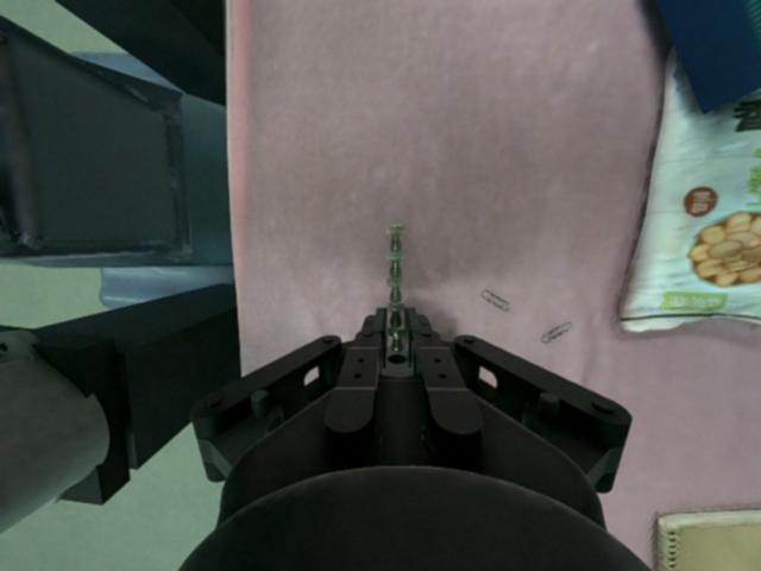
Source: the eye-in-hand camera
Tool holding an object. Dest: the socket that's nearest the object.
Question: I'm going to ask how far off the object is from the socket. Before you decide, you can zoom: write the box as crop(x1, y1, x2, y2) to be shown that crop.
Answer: crop(320, 260, 440, 380)
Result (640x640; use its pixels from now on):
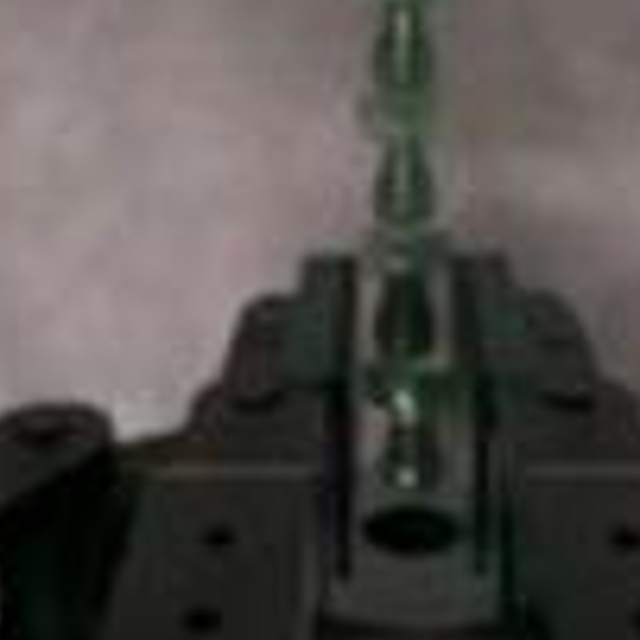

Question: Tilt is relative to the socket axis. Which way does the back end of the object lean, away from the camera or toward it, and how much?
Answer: Away from the camera, 7 degrees.

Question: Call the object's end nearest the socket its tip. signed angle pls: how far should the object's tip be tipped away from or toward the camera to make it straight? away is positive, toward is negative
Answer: +7°

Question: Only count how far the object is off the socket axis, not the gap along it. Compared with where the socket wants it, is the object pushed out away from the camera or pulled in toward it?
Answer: Pulled in

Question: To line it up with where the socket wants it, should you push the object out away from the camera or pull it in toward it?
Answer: Push out
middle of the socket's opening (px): [412, 529]
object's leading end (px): [412, 490]
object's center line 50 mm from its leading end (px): [407, 79]
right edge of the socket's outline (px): [466, 530]
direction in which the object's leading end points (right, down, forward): [0.02, 1.00, 0.06]
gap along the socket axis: 0.0070 m
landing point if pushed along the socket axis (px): [413, 544]
